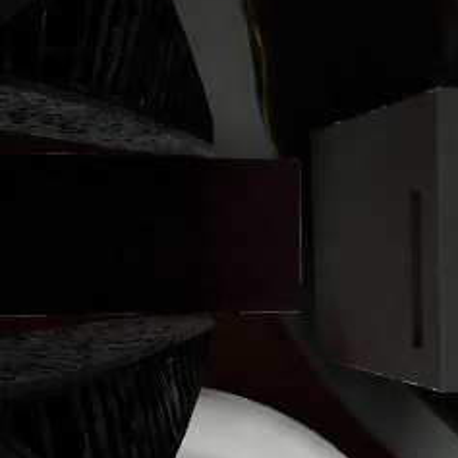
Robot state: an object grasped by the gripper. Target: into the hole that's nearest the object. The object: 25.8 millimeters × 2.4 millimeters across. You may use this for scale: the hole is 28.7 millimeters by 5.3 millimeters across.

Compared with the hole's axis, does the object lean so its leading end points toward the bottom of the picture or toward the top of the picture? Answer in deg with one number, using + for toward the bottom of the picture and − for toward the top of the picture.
1
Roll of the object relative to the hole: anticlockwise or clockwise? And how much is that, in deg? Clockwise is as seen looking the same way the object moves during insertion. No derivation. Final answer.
clockwise, 3°
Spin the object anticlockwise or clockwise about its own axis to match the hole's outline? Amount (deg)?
anticlockwise, 3°
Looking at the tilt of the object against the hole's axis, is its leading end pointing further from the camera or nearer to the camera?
nearer
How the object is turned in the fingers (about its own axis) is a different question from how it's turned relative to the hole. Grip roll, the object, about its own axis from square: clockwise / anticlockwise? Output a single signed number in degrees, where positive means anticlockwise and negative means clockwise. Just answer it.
-2
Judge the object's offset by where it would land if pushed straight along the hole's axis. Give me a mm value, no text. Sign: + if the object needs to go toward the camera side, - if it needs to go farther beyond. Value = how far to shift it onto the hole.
-3.1
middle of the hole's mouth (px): (416, 269)
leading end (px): (300, 236)
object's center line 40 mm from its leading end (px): (39, 234)
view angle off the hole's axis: 70°
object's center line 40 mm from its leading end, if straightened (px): (38, 236)
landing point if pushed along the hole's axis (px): (421, 235)
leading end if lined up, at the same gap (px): (296, 270)
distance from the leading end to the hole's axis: 6.7 mm
